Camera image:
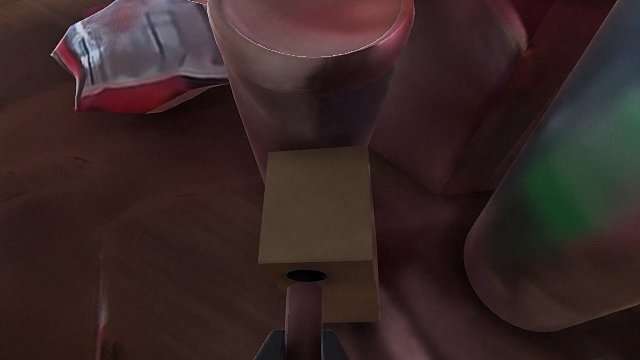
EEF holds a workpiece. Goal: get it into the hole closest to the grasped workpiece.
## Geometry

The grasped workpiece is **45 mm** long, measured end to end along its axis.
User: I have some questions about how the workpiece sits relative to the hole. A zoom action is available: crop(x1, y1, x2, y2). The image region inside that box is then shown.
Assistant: crop(200, 210, 350, 360)
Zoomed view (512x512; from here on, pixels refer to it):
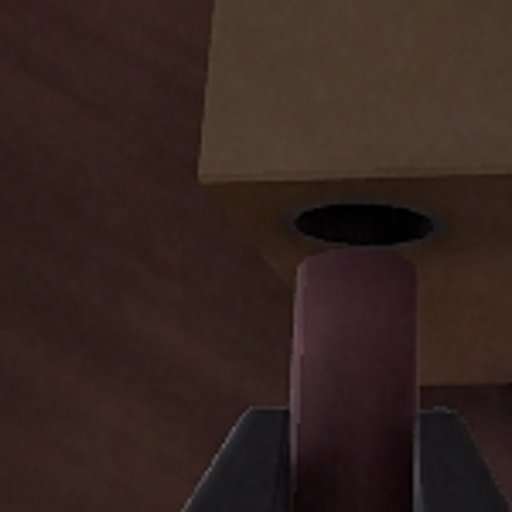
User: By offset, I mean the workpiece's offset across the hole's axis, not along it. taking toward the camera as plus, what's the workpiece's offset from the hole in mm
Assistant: -2 mm
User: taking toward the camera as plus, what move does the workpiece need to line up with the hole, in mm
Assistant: +2 mm
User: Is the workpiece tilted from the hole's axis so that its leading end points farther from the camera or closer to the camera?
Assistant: Farther
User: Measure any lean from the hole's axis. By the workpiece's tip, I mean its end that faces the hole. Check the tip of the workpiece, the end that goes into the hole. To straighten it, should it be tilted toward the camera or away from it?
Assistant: Toward the camera
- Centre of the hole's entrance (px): (364, 225)
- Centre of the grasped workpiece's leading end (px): (358, 271)
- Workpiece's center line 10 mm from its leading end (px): (354, 395)
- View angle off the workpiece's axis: 69°
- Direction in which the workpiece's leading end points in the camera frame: [0.01, -0.81, 0.58]
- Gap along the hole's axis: 3 mm
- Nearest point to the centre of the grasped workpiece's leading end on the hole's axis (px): (362, 266)
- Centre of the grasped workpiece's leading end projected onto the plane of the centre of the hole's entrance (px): (359, 231)
